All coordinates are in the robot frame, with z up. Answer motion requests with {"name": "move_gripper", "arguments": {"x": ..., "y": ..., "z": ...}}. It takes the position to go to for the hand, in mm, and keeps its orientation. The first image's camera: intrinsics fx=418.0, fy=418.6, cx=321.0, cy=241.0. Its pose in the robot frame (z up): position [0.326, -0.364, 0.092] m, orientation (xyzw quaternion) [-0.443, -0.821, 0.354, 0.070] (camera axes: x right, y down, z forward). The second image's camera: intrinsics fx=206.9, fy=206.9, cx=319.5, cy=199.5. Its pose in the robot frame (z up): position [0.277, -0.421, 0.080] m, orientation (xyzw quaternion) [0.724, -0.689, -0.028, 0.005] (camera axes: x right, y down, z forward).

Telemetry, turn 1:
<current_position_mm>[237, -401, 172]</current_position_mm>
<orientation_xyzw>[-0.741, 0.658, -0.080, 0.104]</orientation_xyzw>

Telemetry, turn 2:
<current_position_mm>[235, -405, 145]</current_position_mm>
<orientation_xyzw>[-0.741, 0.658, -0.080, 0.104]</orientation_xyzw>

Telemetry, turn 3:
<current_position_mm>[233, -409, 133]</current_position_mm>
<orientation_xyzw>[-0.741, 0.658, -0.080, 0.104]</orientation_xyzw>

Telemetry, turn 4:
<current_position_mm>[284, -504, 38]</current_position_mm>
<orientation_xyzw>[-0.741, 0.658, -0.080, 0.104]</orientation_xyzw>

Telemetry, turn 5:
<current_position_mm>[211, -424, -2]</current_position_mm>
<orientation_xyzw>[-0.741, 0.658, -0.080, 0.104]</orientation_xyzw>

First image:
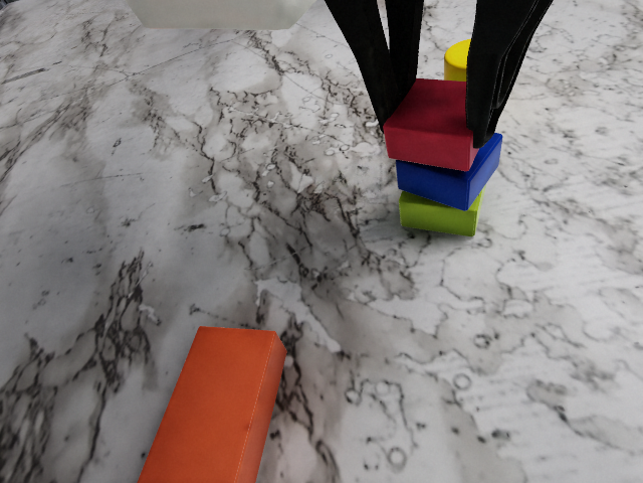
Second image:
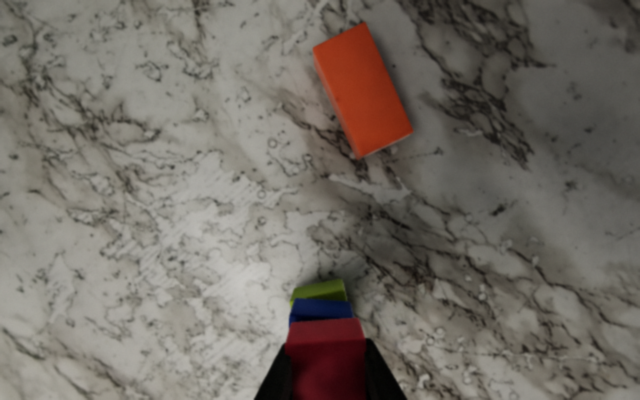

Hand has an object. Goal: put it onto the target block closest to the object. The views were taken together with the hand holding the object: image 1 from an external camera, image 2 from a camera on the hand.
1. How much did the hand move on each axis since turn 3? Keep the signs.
[-22, -15, -135]
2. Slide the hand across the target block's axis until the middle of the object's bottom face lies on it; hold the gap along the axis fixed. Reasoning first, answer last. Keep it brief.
Now at [211, -424, -2]
Move by [0, 3, 0]
x: 211 + 0 = 211
y: -424 + 3 = -421
z: -2 + 0 = -2
So: {"name": "move_gripper", "arguments": {"x": 211, "y": -421, "z": -2}}
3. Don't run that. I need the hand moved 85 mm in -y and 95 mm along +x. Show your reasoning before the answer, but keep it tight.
Now at [211, -424, -2]
Move by [95, -85, 0]
x: 211 + 95 = 306
y: -424 - 85 = -509
z: -2 + 0 = -2
So: {"name": "move_gripper", "arguments": {"x": 306, "y": -509, "z": -2}}
